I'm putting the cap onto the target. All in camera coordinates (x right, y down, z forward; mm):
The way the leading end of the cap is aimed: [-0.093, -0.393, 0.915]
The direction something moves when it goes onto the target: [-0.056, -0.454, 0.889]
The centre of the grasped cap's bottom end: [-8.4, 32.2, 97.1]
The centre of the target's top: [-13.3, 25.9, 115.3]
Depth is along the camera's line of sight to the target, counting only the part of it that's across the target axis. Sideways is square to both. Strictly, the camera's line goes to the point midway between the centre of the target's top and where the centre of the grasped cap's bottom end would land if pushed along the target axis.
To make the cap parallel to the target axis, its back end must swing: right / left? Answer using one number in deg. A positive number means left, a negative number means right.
2
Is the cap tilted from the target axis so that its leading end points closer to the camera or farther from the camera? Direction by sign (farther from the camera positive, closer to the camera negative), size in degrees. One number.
4
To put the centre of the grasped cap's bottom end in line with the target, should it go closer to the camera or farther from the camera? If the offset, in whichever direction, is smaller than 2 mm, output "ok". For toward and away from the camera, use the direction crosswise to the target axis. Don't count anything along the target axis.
Farther
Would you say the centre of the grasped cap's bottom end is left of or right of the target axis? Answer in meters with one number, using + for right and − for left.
0.0036
